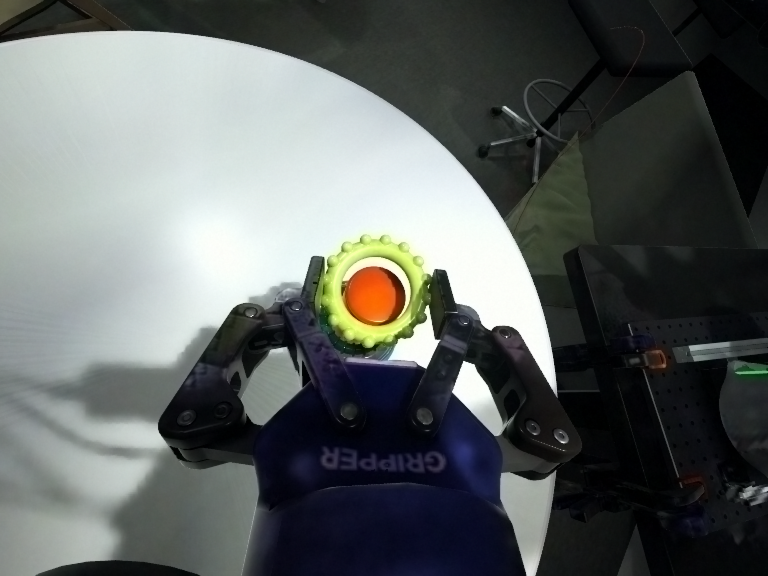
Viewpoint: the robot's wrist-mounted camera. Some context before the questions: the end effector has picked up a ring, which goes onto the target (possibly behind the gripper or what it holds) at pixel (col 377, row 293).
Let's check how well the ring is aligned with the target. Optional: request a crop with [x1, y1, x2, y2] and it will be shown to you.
[280, 220, 430, 370]
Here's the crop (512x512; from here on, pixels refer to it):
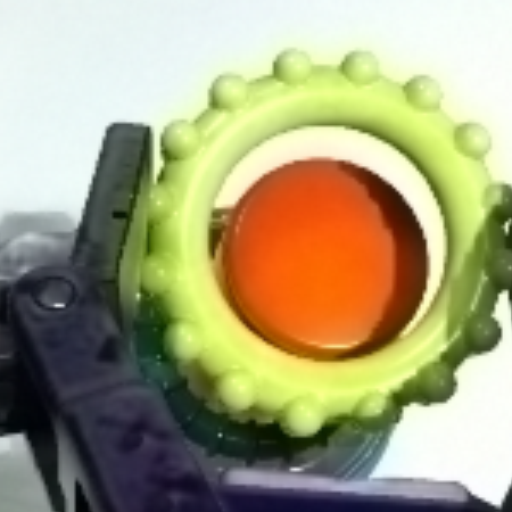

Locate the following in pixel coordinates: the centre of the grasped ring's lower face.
(324, 247)

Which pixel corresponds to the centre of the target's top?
(331, 251)

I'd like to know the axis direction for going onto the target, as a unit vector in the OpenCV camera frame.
[-0.24, 0.30, 0.92]

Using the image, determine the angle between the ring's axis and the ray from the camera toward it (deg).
10

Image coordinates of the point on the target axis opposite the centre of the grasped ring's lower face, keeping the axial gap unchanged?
(341, 239)

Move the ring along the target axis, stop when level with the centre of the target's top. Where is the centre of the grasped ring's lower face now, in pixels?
(315, 259)

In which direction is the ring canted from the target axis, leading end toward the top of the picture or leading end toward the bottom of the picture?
Up

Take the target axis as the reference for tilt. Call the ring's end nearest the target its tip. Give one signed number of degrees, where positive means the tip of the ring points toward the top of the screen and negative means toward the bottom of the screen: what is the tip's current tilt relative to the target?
9

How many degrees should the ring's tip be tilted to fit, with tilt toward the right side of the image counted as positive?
-6°

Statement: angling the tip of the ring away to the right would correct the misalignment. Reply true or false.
false

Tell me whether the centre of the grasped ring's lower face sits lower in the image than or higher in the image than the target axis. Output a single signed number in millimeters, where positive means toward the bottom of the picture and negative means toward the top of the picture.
+1.8

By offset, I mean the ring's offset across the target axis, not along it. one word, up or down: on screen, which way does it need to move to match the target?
up

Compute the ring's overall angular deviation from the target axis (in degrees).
11

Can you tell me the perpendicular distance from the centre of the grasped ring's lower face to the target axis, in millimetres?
3.5
